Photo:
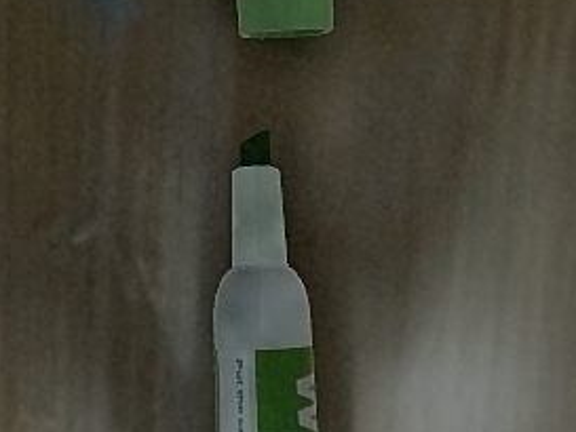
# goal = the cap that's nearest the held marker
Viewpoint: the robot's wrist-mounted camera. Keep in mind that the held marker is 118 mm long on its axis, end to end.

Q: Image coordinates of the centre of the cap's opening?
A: (286, 33)
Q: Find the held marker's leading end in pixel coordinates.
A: (259, 129)
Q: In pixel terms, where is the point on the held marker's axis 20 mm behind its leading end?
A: (264, 248)
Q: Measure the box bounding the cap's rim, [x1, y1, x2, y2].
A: [246, 29, 326, 37]
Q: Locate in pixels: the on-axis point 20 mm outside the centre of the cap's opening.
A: (292, 152)
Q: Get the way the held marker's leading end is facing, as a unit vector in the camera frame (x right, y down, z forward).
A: [-0.04, -1.00, 0.06]
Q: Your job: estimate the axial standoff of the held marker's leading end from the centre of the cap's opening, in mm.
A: 15.8
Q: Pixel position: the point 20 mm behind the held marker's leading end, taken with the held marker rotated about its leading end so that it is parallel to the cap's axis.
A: (265, 247)
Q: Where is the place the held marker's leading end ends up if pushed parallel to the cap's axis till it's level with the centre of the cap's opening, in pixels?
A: (254, 34)
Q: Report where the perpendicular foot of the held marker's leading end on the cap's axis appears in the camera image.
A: (290, 127)
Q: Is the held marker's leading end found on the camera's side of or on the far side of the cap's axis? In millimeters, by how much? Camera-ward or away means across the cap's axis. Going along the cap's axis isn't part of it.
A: Hard to tell from this view: probably between 17.0 mm to the camera's side and 0.0 mm. I'd look again from closer, or from another side.
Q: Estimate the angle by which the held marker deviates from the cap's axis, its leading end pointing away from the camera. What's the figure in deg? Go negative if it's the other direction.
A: +11
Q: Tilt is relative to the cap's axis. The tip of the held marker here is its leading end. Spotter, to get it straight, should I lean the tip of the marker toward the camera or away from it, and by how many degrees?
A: Toward the camera, 11°
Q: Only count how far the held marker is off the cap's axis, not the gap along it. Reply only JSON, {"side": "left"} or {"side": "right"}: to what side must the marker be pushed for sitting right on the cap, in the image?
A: {"side": "right"}
